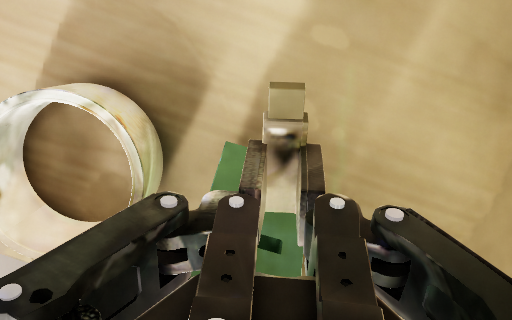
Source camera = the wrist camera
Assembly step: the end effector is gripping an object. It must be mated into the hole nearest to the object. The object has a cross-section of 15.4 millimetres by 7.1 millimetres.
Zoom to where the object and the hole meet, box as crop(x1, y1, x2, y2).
crop(190, 70, 410, 290)
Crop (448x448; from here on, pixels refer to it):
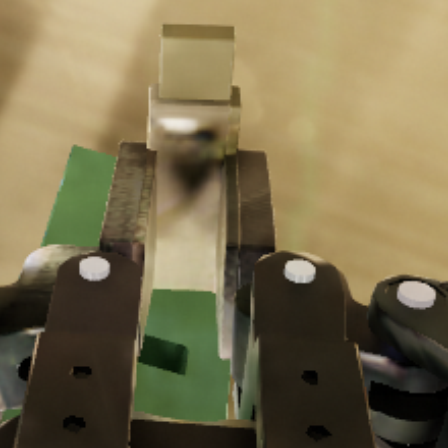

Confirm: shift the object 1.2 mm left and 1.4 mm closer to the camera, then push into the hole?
No. That move goes the wrong way. Swing the object's tail end 12° right and 4° farther from the camera, pivoting on its leading end. Roll it 7° clockwise, as seen from its tail end. Shift the object 1.2 mm left and 1.4 mm farther from the camera. Then push it straight in.

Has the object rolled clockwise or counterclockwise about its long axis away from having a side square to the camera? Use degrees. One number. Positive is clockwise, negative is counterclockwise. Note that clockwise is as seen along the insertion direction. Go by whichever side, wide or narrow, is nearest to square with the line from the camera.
-3

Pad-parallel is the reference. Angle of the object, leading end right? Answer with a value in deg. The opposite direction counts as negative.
0
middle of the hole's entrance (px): x=149, y=350
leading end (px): x=182, y=279
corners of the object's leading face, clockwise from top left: x=143, y=265, x=221, y=268, x=223, y=294, x=142, y=291
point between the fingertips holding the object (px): x=189, y=187
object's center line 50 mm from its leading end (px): x=196, y=62
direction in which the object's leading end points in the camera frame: [-0.02, 0.77, 0.64]

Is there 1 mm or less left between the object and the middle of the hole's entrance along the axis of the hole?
no
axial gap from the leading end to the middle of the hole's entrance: 23.2 mm
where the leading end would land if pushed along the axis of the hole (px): x=152, y=357
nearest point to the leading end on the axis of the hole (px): x=178, y=273
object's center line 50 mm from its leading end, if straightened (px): x=265, y=69
